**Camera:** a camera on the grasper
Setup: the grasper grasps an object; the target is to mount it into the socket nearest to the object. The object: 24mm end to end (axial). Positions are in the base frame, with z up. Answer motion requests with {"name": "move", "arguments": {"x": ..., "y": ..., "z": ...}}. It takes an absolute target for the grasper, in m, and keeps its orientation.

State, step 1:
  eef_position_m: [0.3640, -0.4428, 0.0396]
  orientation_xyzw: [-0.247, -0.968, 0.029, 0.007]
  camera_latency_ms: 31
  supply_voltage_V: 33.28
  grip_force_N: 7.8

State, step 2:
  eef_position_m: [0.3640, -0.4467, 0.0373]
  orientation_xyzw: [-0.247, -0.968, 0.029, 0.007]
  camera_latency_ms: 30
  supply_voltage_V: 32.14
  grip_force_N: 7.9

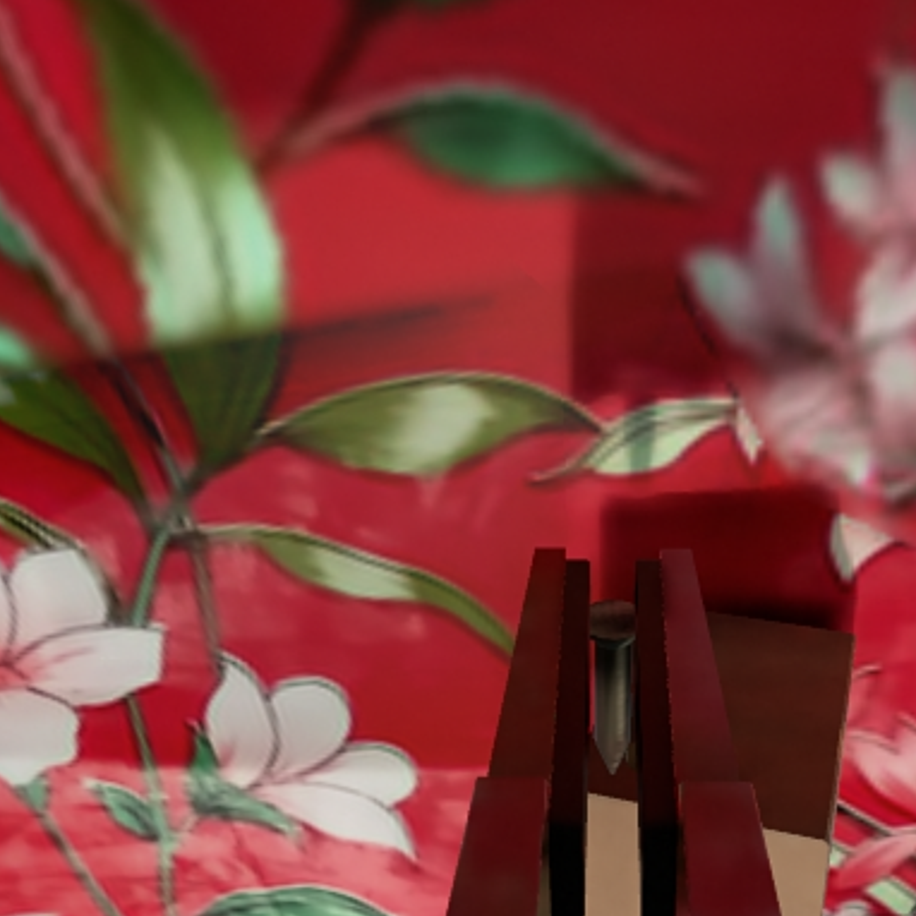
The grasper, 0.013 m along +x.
{"name": "move", "arguments": {"x": 0.3770, "y": -0.4467, "z": 0.0373}}
